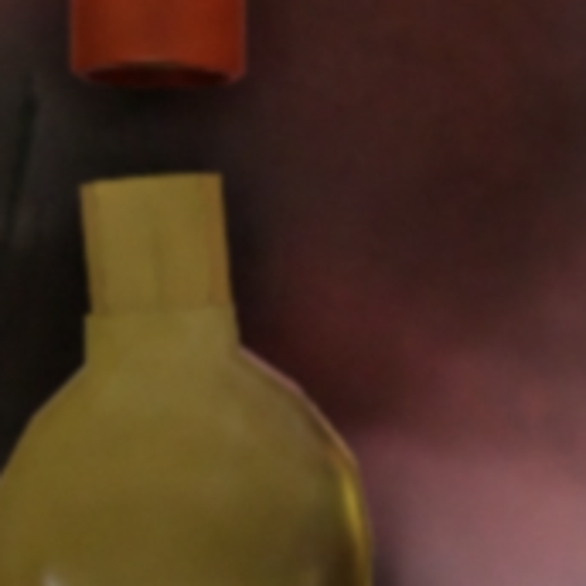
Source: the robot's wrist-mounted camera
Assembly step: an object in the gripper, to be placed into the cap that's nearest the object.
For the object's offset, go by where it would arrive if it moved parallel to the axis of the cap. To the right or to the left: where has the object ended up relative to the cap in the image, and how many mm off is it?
To the left, 0.9 mm

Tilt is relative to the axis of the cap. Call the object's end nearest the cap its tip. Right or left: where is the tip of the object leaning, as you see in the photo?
left

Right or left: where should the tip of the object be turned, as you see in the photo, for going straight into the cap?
right
